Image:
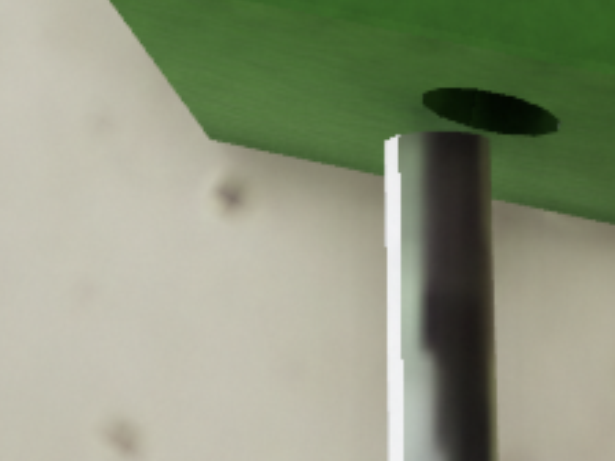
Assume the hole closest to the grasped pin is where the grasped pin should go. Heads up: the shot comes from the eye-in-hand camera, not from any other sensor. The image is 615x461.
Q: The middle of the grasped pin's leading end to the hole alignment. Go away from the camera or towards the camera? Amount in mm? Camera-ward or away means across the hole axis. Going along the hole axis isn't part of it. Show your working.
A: Leading end at (437, 143), hole at (490, 112)
Gap along the axis ≈ 2.3 mm
Pushed straight in, it lands at (443, 118)
Its miss has a component of 14.9 px away from the camera
Scale that way ≈ 3.2 px/mm
Offset = 14.9 / 3.2 = 4.7 mm
Answer: Towards, 4.7 mm
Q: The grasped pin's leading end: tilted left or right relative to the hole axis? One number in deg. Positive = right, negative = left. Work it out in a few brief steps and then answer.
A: Leading end at (437, 143)
20 mm back along its center line: (442, 377)
If it were straight, that would be at (387, 371)
The difference has a component of 54.7 px right
At about 12.02 px/mm, that's 54.7 / 12.02 = 4.6 mm
Its tail end leans asin(4.6 / 20) = 13° that way, so its leading end points left
Answer: -13
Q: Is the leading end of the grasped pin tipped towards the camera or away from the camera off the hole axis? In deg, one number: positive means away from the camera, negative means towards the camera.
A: -1
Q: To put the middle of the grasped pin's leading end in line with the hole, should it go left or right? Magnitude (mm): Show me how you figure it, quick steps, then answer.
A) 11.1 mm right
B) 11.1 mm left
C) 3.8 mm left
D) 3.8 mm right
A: Leading end at (437, 143), hole at (490, 112)
Gap along the axis ≈ 2.3 mm
Pushed straight in, it lands at (443, 118)
Its miss has a component of 45.2 px left
Scale that way ≈ 11.83 px/mm
Offset = 45.2 / 11.83 = 3.8 mm
Answer: D
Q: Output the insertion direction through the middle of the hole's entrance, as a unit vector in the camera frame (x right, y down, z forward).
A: [0.21, -0.96, 0.18]
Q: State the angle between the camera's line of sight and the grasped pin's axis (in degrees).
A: 77°
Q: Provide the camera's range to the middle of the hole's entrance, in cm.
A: 9.6 cm
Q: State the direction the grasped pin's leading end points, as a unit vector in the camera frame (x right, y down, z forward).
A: [-0.02, -0.99, 0.17]
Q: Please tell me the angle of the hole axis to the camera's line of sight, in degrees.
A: 74°
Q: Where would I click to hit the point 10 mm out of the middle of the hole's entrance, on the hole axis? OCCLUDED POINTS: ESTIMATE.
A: (465, 229)
